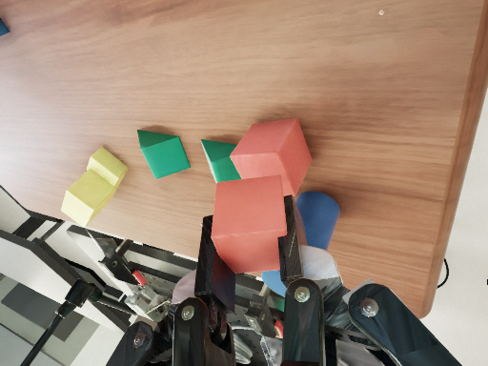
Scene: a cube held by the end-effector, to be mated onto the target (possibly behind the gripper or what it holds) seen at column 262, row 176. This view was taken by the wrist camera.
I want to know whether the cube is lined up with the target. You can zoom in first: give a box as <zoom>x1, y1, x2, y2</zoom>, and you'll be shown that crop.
<zoom>180, 100, 380, 300</zoom>
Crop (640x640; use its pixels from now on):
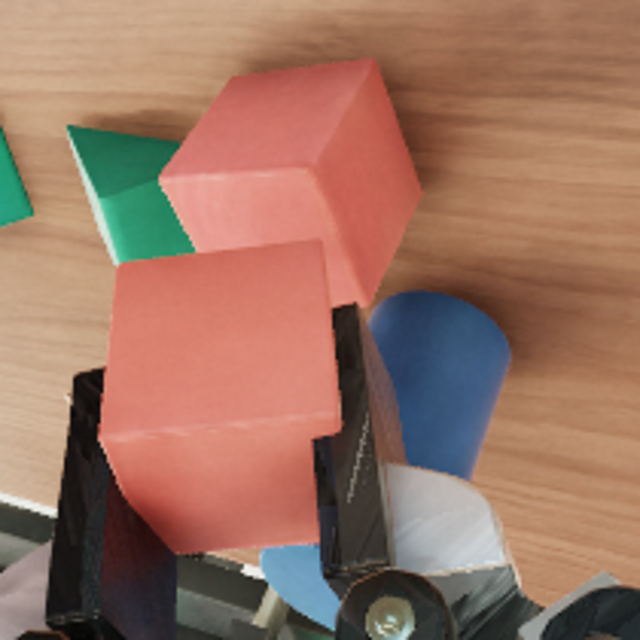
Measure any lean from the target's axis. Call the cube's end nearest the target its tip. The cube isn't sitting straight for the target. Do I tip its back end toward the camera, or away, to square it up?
Away
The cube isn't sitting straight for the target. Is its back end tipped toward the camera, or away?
Toward
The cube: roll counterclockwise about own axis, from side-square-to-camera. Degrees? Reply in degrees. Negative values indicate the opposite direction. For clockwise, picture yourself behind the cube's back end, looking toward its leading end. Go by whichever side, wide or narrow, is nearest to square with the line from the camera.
7.4
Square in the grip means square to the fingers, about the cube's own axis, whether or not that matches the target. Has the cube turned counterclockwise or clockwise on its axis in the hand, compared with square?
clockwise
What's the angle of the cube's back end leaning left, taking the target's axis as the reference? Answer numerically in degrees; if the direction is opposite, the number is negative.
-23.3
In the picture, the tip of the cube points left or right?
left
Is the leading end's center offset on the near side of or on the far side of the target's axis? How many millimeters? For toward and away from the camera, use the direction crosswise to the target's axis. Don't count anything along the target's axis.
8.1 mm to the near side
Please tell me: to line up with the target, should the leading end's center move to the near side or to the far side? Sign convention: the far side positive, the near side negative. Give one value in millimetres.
8.1
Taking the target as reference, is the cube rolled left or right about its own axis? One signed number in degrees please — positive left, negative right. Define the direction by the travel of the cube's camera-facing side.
-15.8
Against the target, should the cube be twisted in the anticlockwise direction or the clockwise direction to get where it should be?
anticlockwise
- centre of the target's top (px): (262, 243)
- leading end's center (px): (234, 317)
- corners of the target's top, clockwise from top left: (153, 177), (310, 167), (371, 310), (223, 306)
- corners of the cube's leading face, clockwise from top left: (114, 259), (324, 234), (340, 369), (157, 387)
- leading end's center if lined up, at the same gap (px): (207, 337)
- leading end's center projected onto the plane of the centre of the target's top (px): (289, 221)
